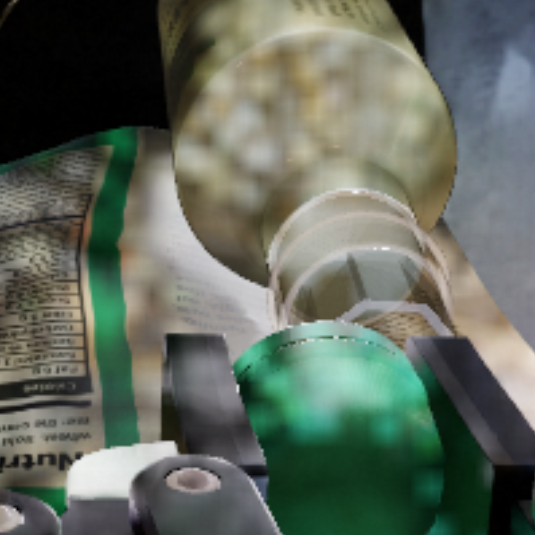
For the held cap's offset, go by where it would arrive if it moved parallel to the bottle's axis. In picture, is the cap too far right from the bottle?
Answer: No

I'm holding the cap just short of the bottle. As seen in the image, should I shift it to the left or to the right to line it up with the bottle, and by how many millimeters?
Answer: To the right, 9 mm

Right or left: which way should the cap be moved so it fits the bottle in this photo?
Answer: right

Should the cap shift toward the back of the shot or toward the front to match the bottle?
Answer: Toward the back

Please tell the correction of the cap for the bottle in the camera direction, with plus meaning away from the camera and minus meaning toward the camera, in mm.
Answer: +4 mm

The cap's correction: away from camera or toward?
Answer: Away from the camera.

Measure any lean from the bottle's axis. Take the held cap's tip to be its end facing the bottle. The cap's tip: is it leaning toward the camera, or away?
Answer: toward

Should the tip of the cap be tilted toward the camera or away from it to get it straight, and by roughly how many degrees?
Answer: Away from the camera, 4.9°
